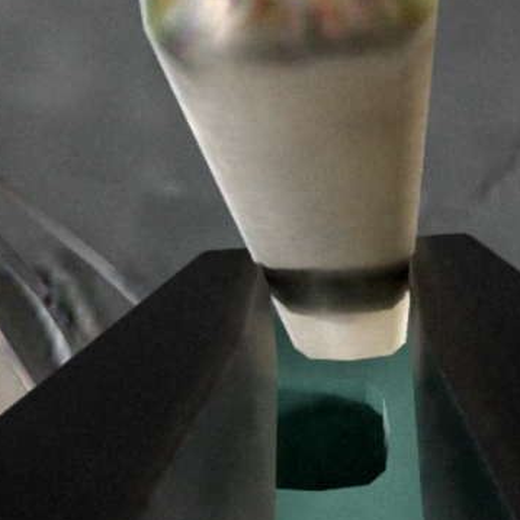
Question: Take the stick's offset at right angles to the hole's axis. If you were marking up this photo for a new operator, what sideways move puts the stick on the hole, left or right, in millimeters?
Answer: Left, 4 mm
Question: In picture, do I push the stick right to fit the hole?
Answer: No
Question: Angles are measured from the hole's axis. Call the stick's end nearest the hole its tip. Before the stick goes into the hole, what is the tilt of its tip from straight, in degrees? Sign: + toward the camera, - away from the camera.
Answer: -19°
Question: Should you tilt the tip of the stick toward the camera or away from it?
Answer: toward
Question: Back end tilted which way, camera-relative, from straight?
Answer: Toward the camera.
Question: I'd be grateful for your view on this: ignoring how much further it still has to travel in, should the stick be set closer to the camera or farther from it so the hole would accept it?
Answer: closer
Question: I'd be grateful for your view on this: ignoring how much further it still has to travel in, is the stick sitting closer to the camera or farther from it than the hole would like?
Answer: farther
